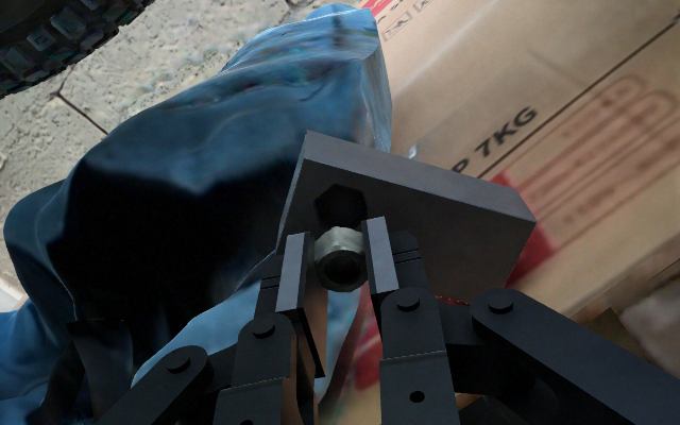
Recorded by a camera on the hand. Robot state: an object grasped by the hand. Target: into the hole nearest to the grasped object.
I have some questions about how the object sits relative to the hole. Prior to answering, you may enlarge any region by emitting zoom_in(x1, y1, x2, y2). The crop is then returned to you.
zoom_in(270, 140, 430, 300)
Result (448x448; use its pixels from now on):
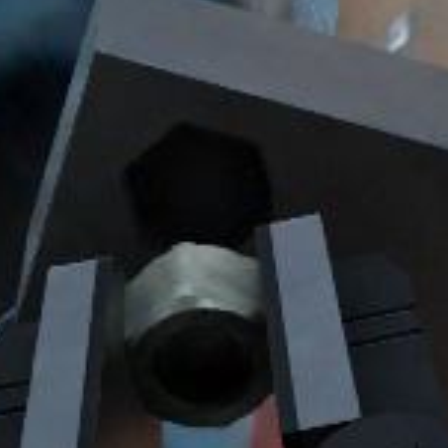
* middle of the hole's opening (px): (197, 195)
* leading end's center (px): (200, 304)
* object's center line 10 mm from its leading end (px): (203, 363)
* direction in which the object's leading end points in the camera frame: [-0.03, -0.52, 0.85]
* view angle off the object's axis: 35°
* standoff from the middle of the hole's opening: 28 mm
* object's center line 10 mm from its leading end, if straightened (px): (201, 357)

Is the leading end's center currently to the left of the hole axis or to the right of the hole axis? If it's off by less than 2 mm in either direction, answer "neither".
neither

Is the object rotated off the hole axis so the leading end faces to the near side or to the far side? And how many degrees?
4° to the near side

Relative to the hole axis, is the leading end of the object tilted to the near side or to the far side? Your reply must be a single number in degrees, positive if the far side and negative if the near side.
-4

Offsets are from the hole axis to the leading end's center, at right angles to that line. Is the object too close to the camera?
Yes.

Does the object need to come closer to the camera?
No.
